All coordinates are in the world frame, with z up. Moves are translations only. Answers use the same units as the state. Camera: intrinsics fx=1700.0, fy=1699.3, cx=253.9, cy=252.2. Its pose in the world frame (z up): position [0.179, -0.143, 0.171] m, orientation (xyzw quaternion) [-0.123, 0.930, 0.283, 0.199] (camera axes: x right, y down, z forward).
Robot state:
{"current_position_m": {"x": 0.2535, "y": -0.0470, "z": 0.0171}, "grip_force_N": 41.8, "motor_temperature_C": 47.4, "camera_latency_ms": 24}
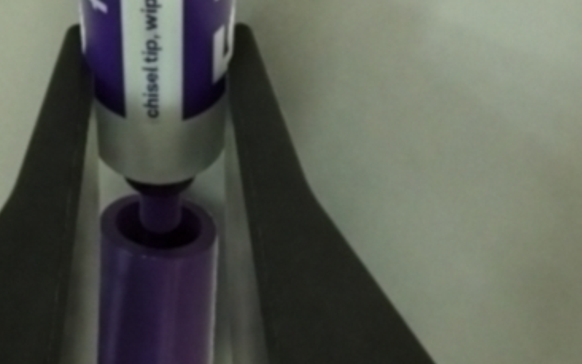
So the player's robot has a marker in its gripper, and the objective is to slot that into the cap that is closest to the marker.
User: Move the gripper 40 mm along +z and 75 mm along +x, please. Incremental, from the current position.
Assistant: {"x": 0.0750, "y": 0.0000, "z": 0.0400}
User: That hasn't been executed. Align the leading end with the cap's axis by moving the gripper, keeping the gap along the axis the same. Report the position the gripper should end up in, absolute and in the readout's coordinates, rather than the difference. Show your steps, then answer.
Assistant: Now at {"x": 0.2535, "y": -0.0470, "z": 0.0171}
Move by {"x": 0.0013, "y": 0.0000, "z": -0.0020}
x: 0.2535 + 0.0013 = 0.2548
y: -0.0470 + 0.0000 = -0.0470
z: 0.0171 - 0.0020 = 0.0151
Answer: {"x": 0.2548, "y": -0.0470, "z": 0.0151}
